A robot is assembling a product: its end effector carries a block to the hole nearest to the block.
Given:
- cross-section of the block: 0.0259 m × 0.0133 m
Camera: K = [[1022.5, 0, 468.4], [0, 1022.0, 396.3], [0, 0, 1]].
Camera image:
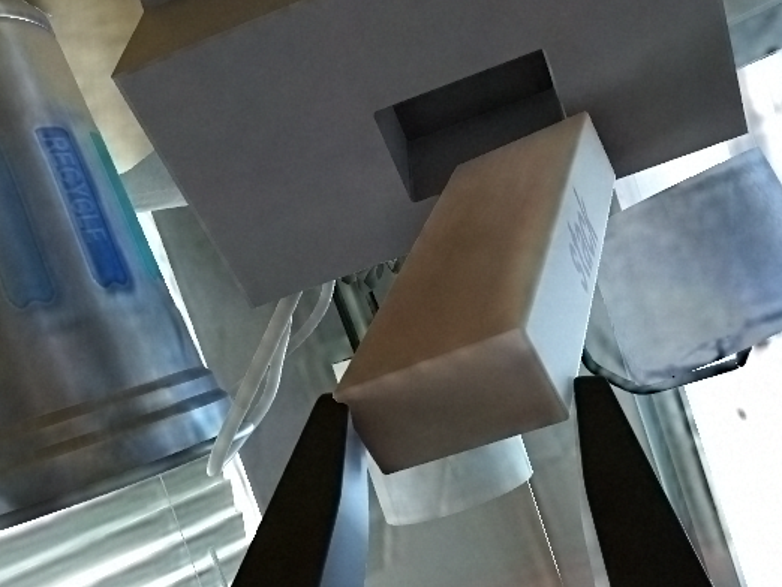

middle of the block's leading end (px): [535, 171]
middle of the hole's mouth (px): [475, 129]
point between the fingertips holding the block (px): [474, 391]
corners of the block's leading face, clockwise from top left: [455, 165], [587, 108], [617, 177], [487, 228]
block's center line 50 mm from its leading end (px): [486, 304]
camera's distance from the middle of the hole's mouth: 18.7 cm
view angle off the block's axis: 22 degrees
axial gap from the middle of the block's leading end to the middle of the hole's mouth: 4 mm
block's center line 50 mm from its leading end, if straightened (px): [580, 332]
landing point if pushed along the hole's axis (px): [532, 160]

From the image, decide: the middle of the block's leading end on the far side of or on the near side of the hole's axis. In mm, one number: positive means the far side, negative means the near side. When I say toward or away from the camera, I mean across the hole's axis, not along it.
+9

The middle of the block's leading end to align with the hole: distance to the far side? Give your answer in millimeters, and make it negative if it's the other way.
-9

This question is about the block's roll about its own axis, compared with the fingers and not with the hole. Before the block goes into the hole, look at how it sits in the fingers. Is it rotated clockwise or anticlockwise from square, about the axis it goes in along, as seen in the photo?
It's rotated anticlockwise from square.

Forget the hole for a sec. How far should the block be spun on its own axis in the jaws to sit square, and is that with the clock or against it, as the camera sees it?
22 degrees with the clock

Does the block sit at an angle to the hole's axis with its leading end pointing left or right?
right

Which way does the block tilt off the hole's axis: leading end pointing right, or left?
right

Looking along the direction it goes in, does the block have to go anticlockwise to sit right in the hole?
No

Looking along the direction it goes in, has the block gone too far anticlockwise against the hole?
Yes

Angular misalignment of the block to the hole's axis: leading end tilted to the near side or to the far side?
far side

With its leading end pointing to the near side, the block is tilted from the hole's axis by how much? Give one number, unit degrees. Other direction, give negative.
-9

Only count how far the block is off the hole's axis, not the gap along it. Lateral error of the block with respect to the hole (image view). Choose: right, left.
Right

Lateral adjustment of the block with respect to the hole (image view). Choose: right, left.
Left
